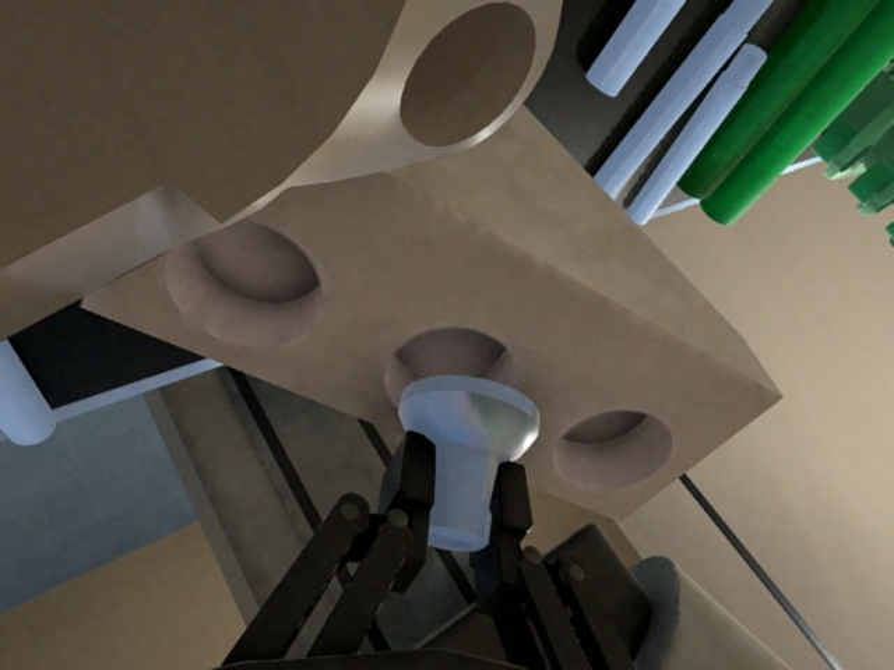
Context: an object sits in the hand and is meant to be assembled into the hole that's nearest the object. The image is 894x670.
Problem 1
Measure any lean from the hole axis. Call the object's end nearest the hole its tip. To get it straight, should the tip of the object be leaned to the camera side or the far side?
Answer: Lean it 19° to the far side.

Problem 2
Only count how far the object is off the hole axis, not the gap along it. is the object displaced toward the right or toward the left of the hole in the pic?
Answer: toward the right

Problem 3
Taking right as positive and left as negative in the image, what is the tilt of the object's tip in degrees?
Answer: 12°

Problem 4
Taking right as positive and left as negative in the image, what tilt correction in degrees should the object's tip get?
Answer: -12°

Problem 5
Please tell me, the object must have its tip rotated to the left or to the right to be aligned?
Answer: To the left.
